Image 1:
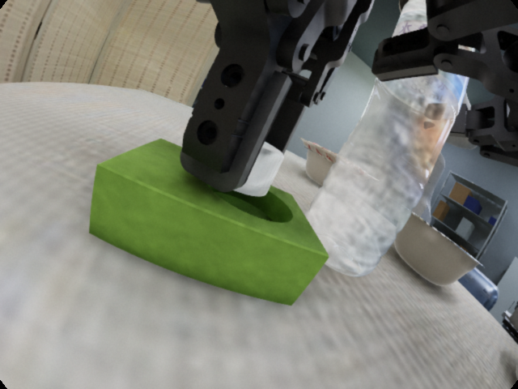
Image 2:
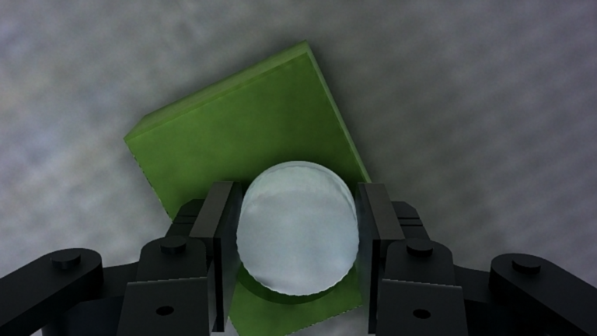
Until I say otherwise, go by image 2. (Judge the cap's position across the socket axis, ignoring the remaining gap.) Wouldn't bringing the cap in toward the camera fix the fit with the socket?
No
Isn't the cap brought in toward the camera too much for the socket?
Yes
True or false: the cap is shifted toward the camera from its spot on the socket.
True
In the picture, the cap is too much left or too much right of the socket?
Too much right
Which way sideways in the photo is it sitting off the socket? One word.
right
